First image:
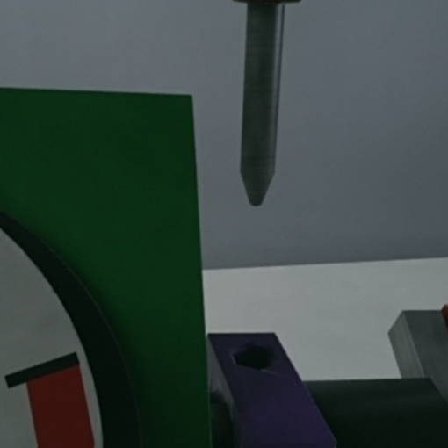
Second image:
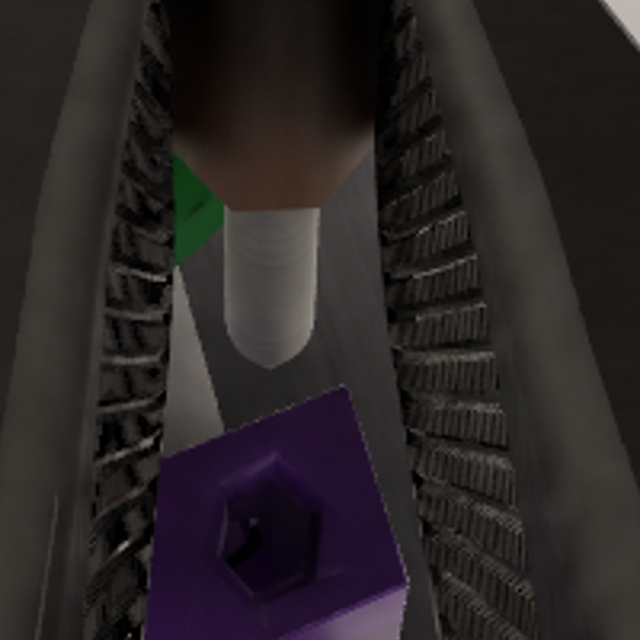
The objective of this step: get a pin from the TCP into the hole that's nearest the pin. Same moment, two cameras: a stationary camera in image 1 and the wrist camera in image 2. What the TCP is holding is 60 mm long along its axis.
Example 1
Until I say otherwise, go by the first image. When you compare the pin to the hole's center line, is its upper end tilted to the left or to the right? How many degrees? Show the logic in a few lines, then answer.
Leading end at (255, 205)
30 mm back along its center line: (264, 27)
If it were straight, that would be at (276, 28)
The difference has a component of 11.7 px to the left
At about 6.27 px/mm, that's 11.7 / 6.27 = 1.9 mm
Its upper end leans asin(1.9 / 30) = 4° that way, so its leading end points to the right
Answer: 4 degrees left
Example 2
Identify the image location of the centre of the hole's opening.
(253, 355)
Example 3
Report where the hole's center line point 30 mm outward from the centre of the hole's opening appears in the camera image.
(272, 204)
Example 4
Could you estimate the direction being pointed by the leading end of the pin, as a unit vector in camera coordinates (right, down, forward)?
[-0.01, 0.92, 0.39]
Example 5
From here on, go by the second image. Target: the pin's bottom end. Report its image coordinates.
(269, 352)
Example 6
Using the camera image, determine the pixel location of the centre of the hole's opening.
(263, 528)
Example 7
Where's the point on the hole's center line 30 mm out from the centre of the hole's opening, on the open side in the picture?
(265, 398)
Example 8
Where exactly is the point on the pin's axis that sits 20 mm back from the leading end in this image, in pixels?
(271, 218)
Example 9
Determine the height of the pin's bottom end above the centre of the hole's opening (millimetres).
29.5
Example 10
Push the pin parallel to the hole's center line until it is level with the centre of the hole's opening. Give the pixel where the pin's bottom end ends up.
(266, 484)
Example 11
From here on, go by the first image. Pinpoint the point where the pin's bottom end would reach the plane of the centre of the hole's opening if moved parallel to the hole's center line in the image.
(238, 353)
